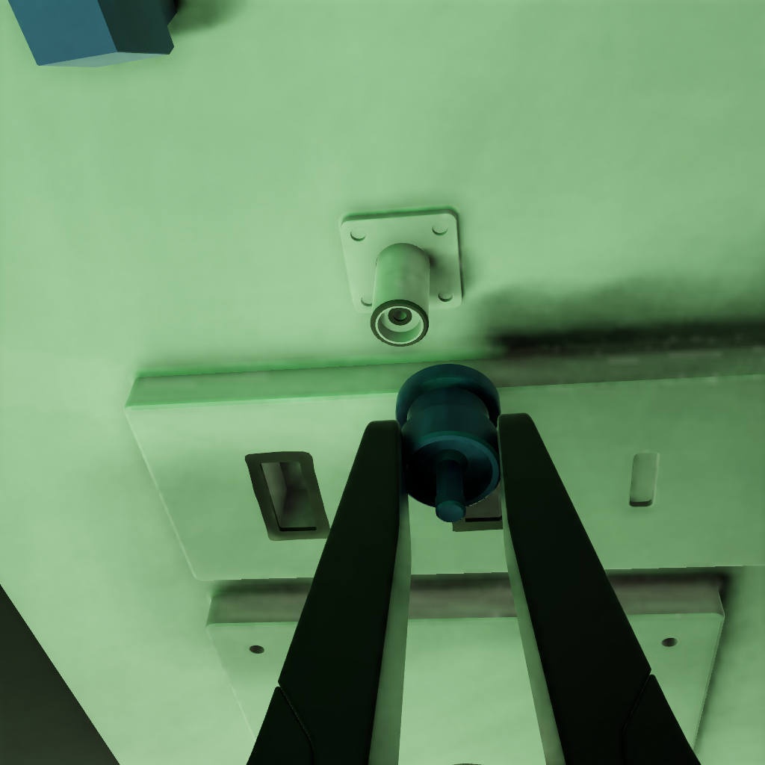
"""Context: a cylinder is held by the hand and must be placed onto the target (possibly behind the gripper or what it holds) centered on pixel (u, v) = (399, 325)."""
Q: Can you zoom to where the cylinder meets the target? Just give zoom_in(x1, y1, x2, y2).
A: zoom_in(220, 190, 610, 580)
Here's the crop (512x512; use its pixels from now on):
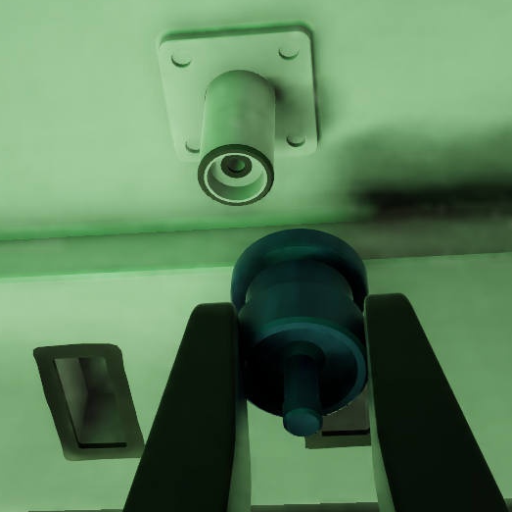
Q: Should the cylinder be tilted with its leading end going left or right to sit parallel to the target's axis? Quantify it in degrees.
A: 0.4 degrees right
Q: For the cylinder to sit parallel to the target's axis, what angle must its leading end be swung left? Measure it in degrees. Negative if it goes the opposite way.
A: -0.4
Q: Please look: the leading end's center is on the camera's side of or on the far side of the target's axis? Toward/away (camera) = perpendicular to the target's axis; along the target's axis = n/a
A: Far side
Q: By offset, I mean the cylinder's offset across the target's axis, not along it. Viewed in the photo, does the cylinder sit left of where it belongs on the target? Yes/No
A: No
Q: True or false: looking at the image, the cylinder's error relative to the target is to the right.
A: True
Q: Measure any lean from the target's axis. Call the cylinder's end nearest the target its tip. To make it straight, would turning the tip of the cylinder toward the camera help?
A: Yes
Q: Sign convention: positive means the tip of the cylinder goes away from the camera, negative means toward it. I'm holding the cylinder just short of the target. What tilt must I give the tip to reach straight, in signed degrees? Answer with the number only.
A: -5.9
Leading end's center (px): (299, 280)
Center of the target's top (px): (235, 178)
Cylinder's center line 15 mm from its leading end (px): (300, 372)
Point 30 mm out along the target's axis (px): (222, 385)
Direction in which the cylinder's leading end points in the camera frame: [0.05, -0.59, 0.81]
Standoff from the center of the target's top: 7.2 mm
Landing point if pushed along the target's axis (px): (298, 236)
